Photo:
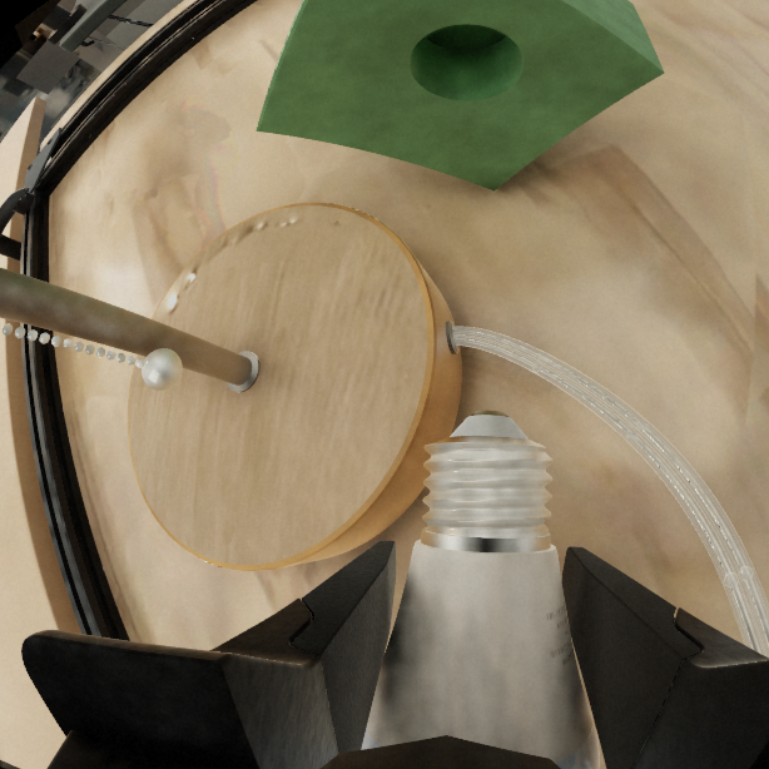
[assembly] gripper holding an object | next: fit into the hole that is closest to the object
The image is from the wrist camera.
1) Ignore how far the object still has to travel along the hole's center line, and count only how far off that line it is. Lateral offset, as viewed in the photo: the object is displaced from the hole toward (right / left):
Right
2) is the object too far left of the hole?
no
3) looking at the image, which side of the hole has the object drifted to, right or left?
right
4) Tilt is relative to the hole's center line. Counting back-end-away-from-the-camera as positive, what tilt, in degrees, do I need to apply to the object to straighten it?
-3 degrees
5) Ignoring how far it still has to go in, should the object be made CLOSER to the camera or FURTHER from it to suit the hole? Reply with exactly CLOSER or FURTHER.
CLOSER
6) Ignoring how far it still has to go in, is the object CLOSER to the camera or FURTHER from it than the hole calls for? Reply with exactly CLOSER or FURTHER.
FURTHER
